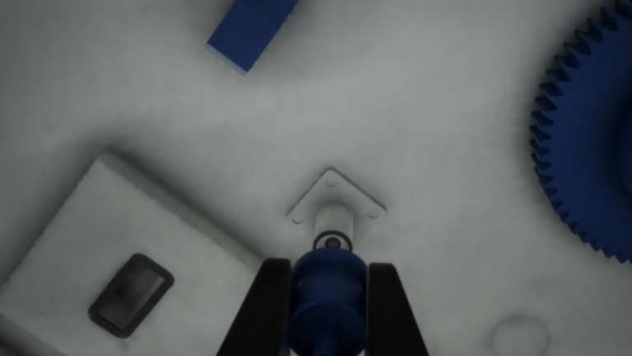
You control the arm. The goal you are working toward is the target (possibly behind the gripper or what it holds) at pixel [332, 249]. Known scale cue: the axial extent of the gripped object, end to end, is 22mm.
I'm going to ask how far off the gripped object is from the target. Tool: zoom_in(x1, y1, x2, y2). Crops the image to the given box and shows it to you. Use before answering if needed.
zoom_in(180, 66, 470, 356)
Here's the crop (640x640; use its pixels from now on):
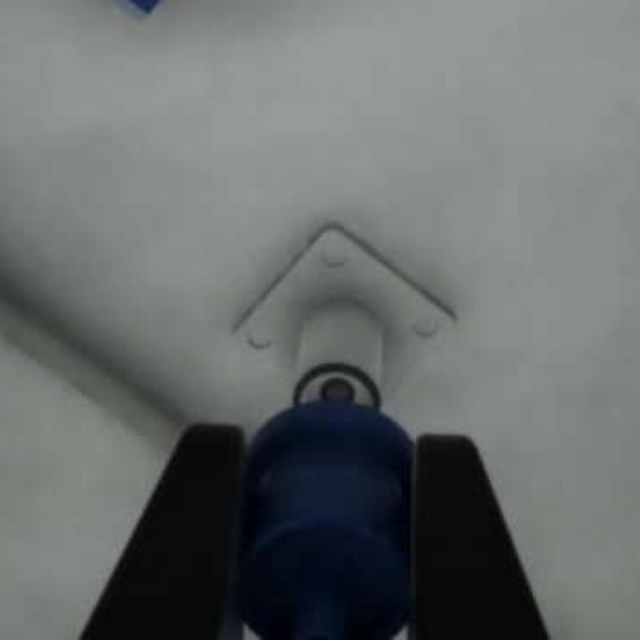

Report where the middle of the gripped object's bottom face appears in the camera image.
(332, 474)

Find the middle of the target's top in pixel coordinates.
(336, 404)

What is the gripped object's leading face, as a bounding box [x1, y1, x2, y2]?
[242, 395, 423, 549]

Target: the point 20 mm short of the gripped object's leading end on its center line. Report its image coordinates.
(321, 634)

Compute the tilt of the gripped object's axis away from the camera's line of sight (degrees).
32°

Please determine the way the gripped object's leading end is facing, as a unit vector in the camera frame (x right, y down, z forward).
[0.06, -0.41, 0.91]

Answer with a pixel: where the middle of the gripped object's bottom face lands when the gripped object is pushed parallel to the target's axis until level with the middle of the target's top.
(344, 333)

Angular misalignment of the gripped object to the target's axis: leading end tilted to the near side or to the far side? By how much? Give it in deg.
near side, 1°

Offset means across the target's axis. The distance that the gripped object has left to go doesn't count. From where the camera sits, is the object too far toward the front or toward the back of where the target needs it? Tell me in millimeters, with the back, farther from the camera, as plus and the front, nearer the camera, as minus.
-7.6 mm

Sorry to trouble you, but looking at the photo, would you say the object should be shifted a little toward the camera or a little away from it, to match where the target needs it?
away
